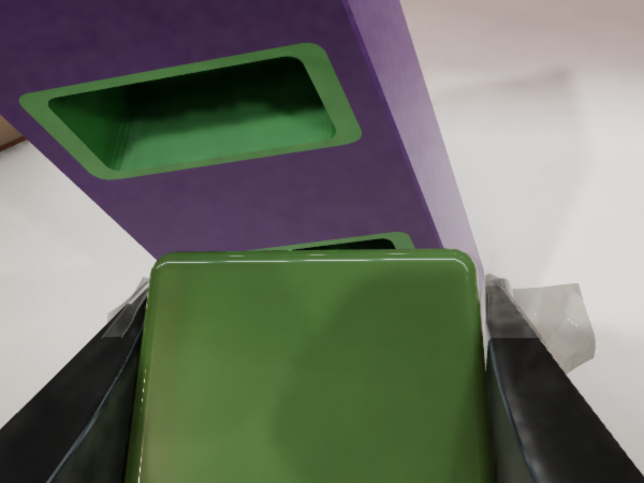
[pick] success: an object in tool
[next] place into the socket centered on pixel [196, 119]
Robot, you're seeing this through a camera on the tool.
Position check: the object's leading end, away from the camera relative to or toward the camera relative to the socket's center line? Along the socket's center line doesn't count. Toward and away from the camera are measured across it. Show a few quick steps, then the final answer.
Leading end at (318, 263), socket at (196, 119)
Gap along the axis ≈ 28.9 mm
Pushed straight in, it lands at (324, 107)
Its miss has a component of 25.5 px toward the camera
Scale that way ≈ 3.43 px/mm
Offset = 25.5 / 3.43 = 7.4 mm
=> toward
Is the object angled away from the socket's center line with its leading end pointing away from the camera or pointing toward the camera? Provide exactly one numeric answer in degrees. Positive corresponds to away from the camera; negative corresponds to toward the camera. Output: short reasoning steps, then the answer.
If it were straight, the object would be seen about 65° from end-on
It's seen about 78° from end-on
Its rear end leans 78 - 65 = 13° away from the camera, so its leading end points toward the camera
=> -13
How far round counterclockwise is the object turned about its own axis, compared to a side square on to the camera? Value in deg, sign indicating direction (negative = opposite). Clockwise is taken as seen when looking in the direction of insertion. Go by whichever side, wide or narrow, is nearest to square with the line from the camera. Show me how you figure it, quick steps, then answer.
Across its leading end, its midline runs from (172, 265) to (464, 261)
Square to the camera, that would run from (170, 263) to (463, 264)
So it's rolled about 4° counterclockwise
=> 4
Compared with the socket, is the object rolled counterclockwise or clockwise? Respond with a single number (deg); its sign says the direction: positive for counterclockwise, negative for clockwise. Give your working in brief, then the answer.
Across its leading end, its midline runs from (172, 265) to (464, 261)
Matched to the socket, that would run from (185, 272) to (464, 253)
So it's rolled about 14° clockwise
=> -14
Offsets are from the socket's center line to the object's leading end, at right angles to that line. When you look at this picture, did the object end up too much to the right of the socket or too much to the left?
right
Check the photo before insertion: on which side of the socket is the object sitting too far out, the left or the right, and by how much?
The right, 21.9 mm
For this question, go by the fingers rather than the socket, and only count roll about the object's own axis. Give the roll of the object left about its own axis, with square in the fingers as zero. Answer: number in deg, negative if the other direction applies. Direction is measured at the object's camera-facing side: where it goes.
-2
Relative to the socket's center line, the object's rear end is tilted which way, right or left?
right
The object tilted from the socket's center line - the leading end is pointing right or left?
left
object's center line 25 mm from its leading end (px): (314, 456)
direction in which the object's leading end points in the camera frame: [-0.01, -0.89, 0.45]
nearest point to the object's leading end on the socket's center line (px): (167, 274)
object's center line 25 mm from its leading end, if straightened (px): (310, 451)
